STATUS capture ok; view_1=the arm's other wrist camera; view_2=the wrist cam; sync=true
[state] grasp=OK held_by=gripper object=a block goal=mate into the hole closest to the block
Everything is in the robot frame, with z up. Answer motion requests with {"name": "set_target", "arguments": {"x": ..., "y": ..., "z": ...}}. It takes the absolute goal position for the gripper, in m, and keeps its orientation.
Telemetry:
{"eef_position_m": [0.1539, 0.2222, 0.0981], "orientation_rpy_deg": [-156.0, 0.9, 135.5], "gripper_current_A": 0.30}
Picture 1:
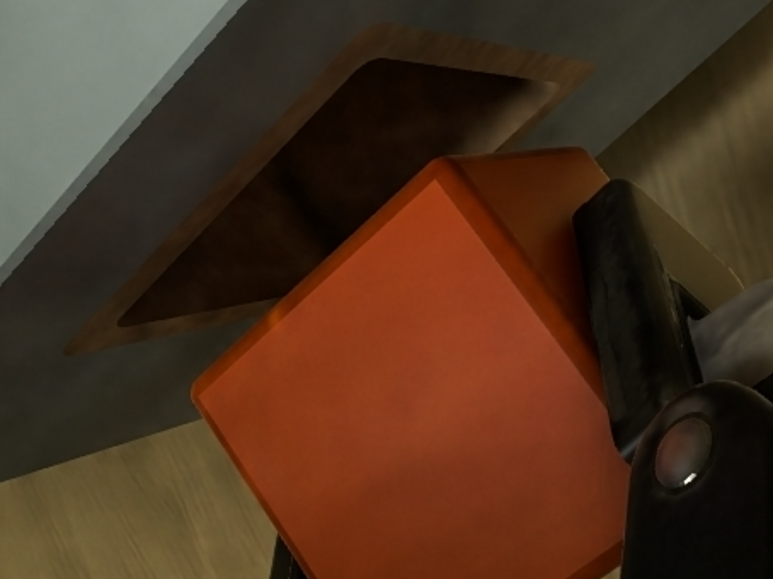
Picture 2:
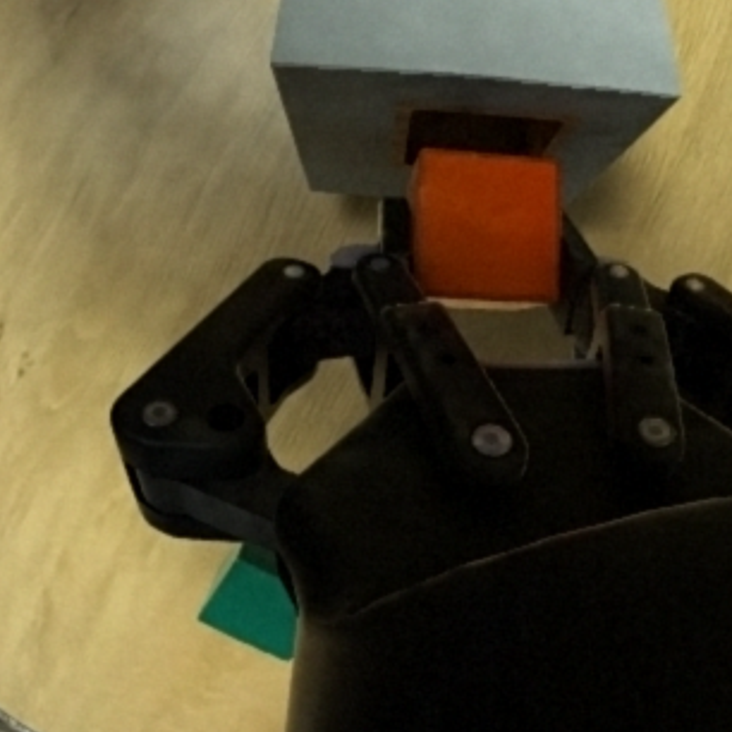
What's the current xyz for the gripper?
[0.1539, 0.2222, 0.0981]
